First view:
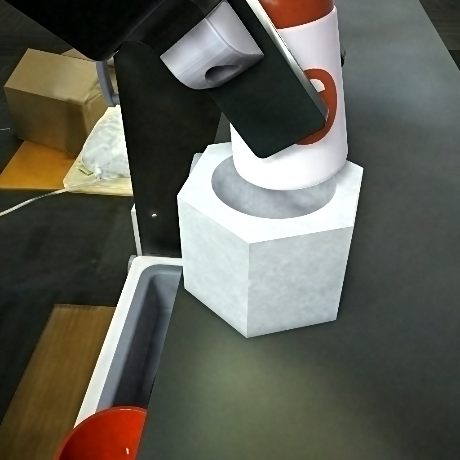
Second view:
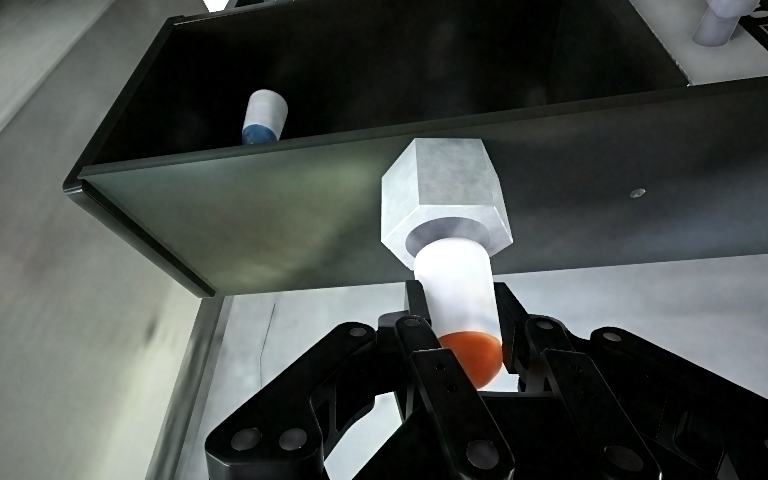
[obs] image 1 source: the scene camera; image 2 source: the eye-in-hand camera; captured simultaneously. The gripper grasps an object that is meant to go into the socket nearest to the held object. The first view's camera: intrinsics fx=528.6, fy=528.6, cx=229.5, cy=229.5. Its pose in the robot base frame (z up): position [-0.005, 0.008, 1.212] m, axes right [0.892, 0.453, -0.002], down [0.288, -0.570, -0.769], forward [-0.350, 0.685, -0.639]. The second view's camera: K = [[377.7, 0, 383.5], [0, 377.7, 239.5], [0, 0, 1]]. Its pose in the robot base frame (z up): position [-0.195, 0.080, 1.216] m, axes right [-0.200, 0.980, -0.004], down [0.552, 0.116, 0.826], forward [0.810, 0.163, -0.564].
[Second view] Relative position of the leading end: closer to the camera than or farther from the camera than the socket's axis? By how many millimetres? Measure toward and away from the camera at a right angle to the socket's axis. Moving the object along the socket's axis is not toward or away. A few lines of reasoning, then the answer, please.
The second view: leading end at (450, 259), socket at (447, 242)
The first view: leading end at (290, 163), socket at (273, 180)
Let g be the gap along the axis, d the offset away from the second view's camera, and s the offset to the right in the second view
s ≈ 0.4 mm
In the second view it looks 8.0 mm out along the axis: 0.83 g + 0.55 d = 8.0
In the first view it looks 4.9 mm across the axis (right is positive): 1.0 d - 0.03 s = 4.9
Solving: g = 6.4 mm, d = 4.9 mm
So: 4.9 mm farther

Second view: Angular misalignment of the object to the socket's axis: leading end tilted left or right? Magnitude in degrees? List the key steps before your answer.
Leading end at (450, 259)
50 mm back along its center line: (465, 360)
If it were straight, that would be at (462, 366)
The difference has a component of 3.7 px right
At about 2.6 px/mm, that's 3.7 / 2.6 = 1.4 mm
Its rear end leans asin(1.4 / 50) = 2° that way, so its leading end points left
So: 2° left

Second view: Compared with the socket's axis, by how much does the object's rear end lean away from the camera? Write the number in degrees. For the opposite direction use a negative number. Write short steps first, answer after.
If it were straight, the object would be seen about 59° from end-on
It's seen about 51° from end-on
Its rear end leans 59 - 51 = 8° closer to the camera, so its leading end points farther from the camera
So: -8
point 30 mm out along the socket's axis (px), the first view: (278, 92)
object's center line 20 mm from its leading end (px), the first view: (285, 103)
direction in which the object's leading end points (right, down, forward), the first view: [0.14, 0.79, 0.60]
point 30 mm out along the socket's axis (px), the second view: (453, 301)
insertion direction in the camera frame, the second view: [0.00, -0.83, 0.56]
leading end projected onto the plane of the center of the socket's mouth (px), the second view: (448, 248)
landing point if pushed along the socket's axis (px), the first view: (289, 179)
